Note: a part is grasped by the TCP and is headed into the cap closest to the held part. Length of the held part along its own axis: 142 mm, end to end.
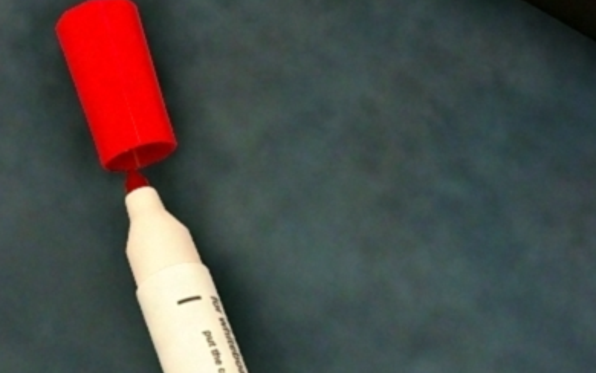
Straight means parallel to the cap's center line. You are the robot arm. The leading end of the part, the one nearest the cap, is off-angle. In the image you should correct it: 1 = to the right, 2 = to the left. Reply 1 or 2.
1
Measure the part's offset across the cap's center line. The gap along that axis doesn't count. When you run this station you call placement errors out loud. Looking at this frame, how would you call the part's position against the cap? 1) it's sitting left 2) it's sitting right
1
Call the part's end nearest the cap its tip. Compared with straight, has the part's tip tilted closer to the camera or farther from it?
Farther from the camera.
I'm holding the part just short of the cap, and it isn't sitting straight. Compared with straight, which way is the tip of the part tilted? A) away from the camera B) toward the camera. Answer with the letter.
A
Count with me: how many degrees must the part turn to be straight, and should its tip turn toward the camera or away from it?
13.7 degrees, toward the camera.
